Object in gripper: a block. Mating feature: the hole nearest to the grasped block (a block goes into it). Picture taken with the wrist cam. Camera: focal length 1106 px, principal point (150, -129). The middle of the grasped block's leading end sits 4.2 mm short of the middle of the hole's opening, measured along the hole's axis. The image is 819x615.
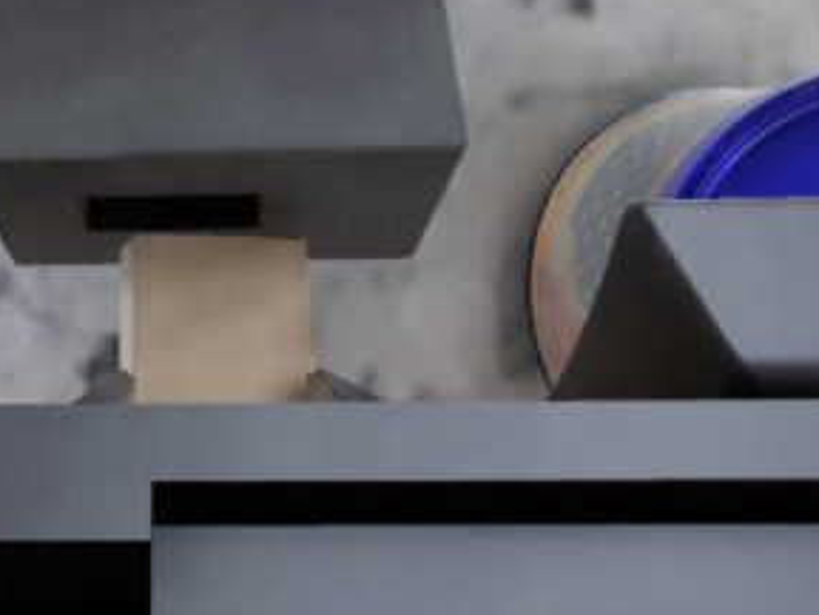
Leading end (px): (210, 242)
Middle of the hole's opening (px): (170, 213)
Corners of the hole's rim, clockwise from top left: (74, 197), (262, 193), (259, 228), (86, 232)
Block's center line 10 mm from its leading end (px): (213, 317)
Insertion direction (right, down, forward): [0.00, -0.82, 0.57]
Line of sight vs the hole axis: 73°
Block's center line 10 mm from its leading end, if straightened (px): (213, 315)
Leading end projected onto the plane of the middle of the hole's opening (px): (209, 213)
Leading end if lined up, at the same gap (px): (170, 242)
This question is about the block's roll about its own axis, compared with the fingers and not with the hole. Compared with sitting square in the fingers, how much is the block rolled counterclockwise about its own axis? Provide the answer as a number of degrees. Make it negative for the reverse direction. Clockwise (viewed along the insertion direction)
-10
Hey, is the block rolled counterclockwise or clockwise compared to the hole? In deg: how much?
12° clockwise
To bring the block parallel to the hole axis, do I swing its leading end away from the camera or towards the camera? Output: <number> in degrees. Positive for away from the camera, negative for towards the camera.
8
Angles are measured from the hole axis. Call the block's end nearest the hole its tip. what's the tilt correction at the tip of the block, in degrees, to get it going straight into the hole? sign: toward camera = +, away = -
-8°
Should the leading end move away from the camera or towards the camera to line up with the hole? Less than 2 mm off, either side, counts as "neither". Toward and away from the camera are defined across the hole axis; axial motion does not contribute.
neither
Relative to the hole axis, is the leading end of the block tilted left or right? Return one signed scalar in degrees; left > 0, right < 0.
0
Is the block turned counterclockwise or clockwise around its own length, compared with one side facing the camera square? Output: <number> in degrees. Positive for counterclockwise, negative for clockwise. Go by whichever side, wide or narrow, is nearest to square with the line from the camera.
-11
